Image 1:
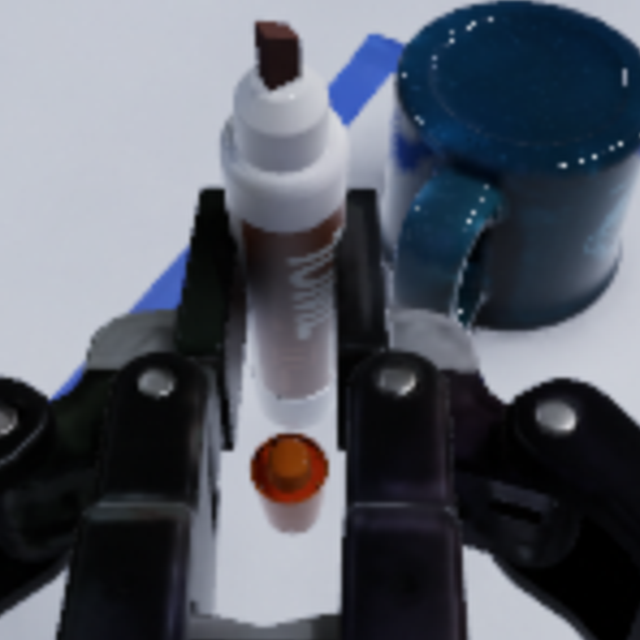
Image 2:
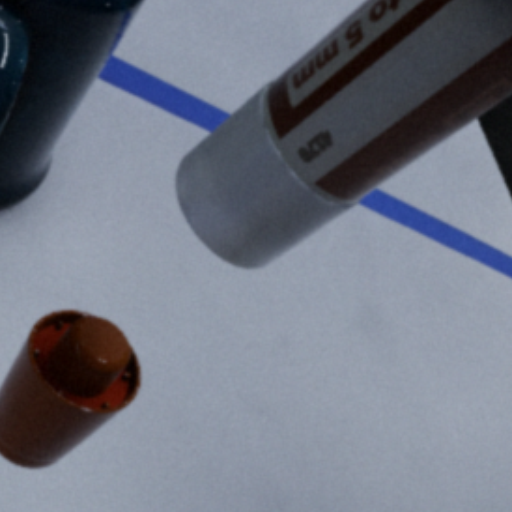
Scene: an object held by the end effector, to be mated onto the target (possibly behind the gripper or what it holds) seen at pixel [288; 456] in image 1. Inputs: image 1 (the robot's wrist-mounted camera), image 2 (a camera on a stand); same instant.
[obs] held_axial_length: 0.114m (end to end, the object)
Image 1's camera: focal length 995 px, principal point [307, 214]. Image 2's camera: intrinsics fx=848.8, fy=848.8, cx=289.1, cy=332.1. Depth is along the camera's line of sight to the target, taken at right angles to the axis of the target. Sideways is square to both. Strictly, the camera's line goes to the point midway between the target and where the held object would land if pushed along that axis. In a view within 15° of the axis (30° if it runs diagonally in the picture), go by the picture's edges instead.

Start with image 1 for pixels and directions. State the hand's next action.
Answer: Swing the object's top 9.9° away from the camera, pivoting on its leading end. Shift the object 2.9 mm left and 0.5 mm away from the camera. Then slide it straight on.
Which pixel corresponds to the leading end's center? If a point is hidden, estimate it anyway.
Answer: [296, 389]
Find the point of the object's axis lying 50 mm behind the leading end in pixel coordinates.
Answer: [290, 280]
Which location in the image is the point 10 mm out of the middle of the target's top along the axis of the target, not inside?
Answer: [286, 435]
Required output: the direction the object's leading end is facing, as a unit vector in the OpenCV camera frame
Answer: [0.01, 0.52, 0.86]
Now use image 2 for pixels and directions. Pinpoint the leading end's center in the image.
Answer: [228, 210]
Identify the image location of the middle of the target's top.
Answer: [103, 339]
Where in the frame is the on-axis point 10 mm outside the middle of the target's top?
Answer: [135, 301]
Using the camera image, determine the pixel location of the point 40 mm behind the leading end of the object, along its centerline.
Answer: [474, 18]
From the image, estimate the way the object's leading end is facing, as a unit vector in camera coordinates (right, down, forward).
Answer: [-0.68, 0.41, 0.61]
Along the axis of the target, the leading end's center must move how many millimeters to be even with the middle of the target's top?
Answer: 30.7 mm
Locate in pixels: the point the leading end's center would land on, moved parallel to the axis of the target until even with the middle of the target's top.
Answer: [119, 338]
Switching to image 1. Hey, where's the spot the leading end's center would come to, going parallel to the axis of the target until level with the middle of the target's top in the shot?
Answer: [301, 457]
